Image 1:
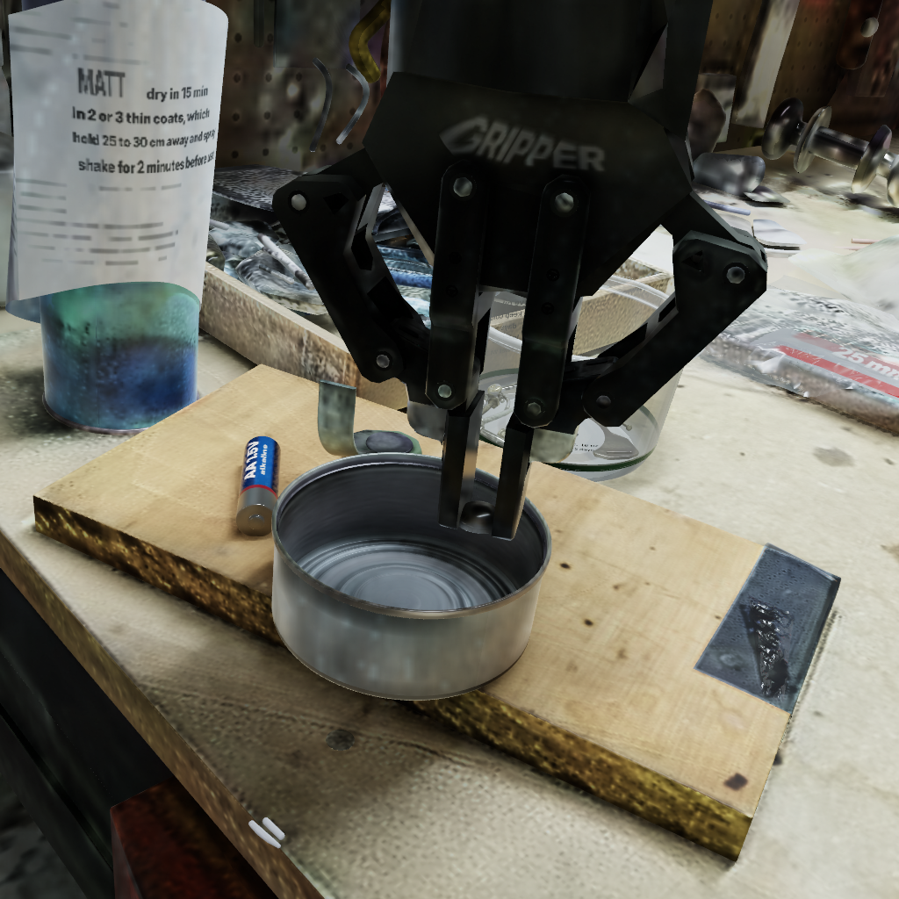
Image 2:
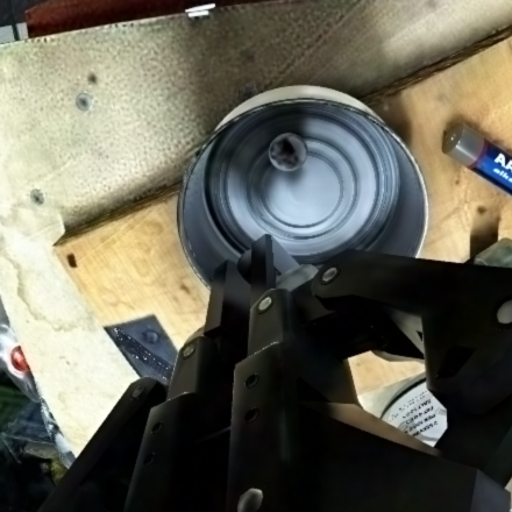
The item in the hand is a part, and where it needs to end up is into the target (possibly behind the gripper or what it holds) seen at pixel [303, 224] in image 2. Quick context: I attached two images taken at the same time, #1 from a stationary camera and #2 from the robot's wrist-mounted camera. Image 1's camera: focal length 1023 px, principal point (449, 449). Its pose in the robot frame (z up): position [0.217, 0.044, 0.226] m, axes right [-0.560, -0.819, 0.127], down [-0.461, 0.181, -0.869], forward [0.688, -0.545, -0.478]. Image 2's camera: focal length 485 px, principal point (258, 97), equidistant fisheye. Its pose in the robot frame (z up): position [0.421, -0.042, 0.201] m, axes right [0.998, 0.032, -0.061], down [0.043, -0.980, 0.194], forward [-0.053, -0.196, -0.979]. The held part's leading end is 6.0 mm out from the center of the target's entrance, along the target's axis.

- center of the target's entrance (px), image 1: (413, 524)
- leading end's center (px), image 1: (478, 522)
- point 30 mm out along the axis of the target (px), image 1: (424, 439)
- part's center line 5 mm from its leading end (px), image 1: (480, 507)
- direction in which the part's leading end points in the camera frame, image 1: [-0.11, 0.90, 0.43]
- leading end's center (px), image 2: (258, 265)
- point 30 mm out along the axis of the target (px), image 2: (306, 271)
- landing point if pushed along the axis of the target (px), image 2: (259, 257)
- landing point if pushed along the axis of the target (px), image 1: (475, 538)
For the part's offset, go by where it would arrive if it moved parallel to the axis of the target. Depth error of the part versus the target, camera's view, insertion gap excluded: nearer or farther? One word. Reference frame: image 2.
farther
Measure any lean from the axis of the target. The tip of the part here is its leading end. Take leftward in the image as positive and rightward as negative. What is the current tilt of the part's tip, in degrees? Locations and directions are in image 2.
3°
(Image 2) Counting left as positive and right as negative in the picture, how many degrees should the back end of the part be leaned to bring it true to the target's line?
3°
